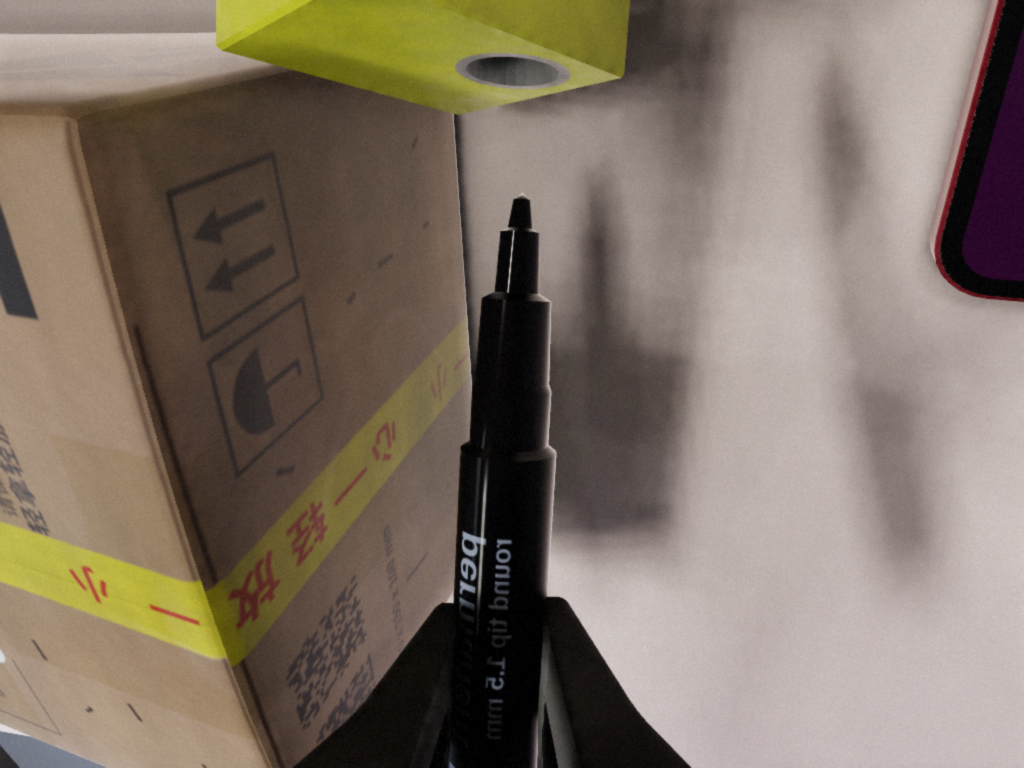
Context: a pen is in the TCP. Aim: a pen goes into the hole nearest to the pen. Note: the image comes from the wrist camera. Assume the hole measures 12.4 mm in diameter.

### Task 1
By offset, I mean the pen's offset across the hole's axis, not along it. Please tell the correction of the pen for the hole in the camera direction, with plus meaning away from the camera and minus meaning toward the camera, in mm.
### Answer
-3.3 mm
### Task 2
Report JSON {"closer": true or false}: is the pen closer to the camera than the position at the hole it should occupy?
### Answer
{"closer": false}
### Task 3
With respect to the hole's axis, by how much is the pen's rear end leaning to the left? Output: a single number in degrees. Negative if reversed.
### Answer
-0.7
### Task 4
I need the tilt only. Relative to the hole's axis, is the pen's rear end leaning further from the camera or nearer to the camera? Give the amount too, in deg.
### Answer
Further, 0.2°
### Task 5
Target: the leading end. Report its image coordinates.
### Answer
(522, 192)
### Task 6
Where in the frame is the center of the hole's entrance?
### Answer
(512, 72)
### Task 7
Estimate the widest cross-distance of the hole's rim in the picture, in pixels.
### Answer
93 px
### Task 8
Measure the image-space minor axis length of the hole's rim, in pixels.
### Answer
29 px
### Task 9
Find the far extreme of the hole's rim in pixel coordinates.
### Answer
(512, 85)
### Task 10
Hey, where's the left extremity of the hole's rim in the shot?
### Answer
(466, 69)
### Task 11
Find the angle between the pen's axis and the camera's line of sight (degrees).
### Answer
82.4°
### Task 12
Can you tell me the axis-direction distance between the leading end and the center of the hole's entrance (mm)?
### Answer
15.1 mm
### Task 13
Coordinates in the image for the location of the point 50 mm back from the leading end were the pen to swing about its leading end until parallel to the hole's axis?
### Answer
(500, 534)
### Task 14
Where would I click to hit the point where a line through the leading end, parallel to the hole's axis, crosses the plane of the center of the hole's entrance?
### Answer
(529, 80)
